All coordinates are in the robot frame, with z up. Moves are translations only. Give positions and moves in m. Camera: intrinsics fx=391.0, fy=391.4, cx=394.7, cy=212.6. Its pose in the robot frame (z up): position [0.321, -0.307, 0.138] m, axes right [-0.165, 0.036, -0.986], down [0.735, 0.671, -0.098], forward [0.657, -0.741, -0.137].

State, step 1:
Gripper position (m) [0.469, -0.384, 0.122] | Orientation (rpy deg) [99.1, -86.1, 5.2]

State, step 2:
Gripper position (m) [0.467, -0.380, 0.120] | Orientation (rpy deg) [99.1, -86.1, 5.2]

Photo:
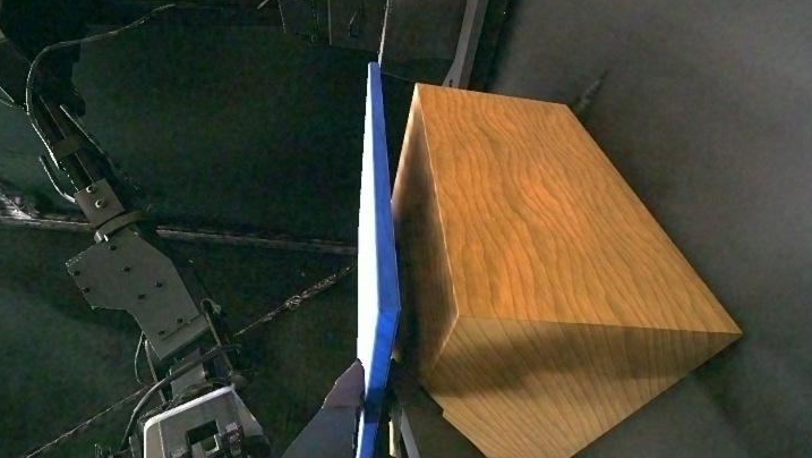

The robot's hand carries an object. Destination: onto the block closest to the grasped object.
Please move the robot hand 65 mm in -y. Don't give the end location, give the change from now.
[0.000, -0.065, 0.000]
